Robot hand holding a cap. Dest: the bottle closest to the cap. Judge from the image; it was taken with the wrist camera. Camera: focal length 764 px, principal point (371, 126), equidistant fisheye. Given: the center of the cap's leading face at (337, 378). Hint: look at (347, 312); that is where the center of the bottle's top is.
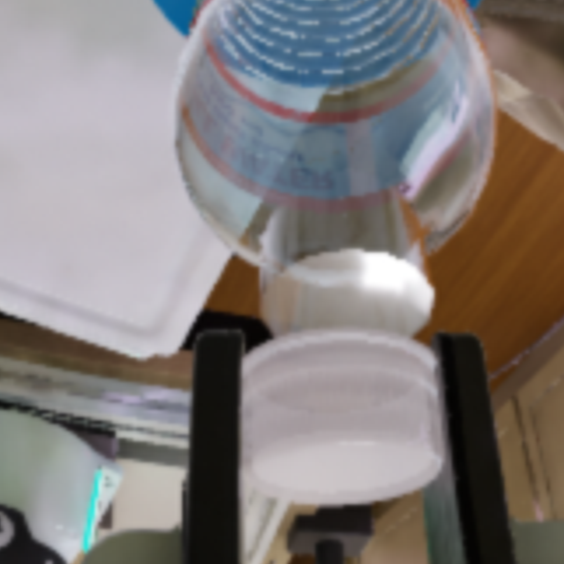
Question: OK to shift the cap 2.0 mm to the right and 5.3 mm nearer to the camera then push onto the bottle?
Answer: No. Tilt the cap's tail end 9.4° nearer to the camera, pivoting on its leading end. Then make that move, and guide it straight on.

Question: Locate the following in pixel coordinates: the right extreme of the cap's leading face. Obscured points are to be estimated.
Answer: (438, 370)

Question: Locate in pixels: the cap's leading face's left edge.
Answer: (235, 382)

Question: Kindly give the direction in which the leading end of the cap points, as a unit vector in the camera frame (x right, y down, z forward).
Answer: [-0.08, -0.70, 0.71]

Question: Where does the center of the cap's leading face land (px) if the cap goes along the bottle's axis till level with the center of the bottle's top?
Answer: (335, 336)

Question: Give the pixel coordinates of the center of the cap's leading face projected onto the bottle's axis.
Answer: (350, 354)
